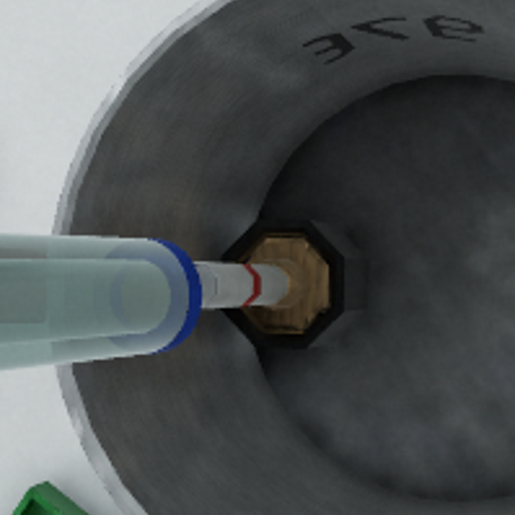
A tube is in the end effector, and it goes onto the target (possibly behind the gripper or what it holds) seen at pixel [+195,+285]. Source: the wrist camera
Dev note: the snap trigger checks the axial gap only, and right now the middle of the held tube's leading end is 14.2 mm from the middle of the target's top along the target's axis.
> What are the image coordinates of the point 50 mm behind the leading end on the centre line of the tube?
x=17, y=301
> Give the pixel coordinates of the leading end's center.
x=153, y=295
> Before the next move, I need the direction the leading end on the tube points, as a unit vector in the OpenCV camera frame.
[0.41, 0.02, 0.91]
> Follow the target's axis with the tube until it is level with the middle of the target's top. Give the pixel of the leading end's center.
x=174, y=294
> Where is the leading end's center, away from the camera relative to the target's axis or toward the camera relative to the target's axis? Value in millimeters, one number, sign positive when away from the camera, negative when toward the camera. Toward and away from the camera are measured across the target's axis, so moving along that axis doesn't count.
5.8
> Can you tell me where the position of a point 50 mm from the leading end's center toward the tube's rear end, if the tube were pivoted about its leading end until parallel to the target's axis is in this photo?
x=59, y=298
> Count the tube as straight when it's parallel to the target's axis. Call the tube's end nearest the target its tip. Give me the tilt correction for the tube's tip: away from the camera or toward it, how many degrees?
Away from the camera, 11°
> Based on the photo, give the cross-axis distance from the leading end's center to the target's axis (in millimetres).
6.3 mm
